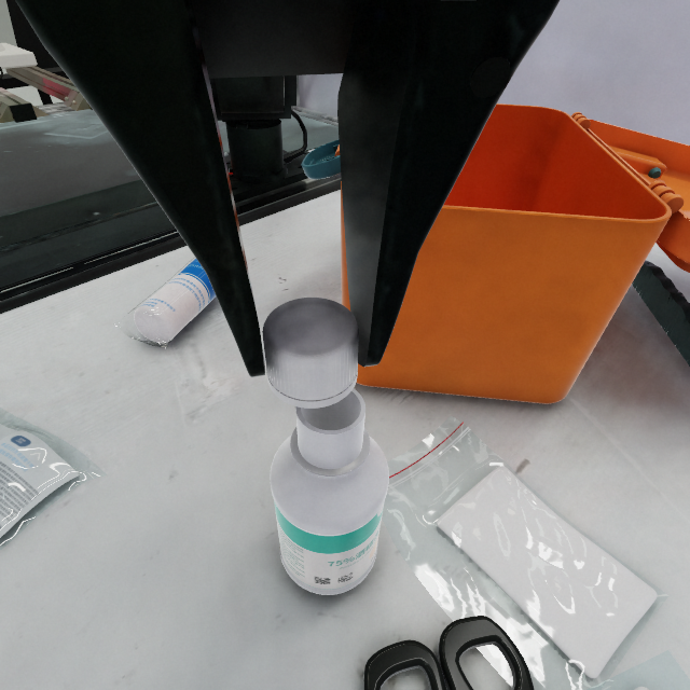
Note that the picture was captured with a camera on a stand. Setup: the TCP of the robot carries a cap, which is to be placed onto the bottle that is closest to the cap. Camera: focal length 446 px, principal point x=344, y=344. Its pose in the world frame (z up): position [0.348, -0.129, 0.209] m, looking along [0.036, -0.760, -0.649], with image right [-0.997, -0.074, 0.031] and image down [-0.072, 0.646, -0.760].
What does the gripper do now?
Swing the cap's upper end 3.3° to the far side, pivoting on its leading end. Move the cap 5.8 mm right and 2.9 mm to the near side. Then push it straight on.
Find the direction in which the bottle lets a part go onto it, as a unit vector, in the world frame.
[0.00, 0.00, -1.00]
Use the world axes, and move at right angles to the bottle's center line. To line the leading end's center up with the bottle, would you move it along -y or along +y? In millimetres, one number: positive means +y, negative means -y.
2.2
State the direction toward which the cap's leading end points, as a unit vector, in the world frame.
[0.00, -0.06, -1.00]
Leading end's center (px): x=312, y=373
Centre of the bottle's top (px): x=330, y=406
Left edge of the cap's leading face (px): x=267, y=373
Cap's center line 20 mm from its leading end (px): x=310, y=325
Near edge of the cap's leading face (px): x=312, y=408
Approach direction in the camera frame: [-0.03, 0.76, 0.65]
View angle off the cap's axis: 42.6°
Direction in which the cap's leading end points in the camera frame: [-0.02, 0.72, 0.69]
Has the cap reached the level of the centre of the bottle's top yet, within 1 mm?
No
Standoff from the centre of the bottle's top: 12.4 mm
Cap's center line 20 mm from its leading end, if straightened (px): x=311, y=322
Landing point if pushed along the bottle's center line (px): x=313, y=400
